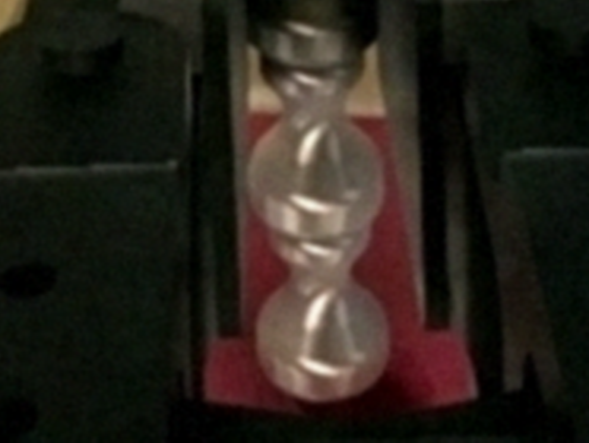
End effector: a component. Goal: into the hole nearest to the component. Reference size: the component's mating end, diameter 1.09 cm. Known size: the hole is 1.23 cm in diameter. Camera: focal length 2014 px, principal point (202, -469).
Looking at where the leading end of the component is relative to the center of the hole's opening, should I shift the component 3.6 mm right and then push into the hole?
No. Swing the component's back end 8 deg right, pivoting on its leading end. Then make that move, and guide it straight in.
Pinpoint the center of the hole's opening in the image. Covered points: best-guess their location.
(362, 386)
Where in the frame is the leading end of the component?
(323, 359)
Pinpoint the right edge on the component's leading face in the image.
(388, 365)
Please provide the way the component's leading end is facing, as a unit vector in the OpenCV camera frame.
[0.05, 0.94, 0.33]
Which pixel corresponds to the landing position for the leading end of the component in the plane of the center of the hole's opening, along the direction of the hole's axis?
(320, 381)
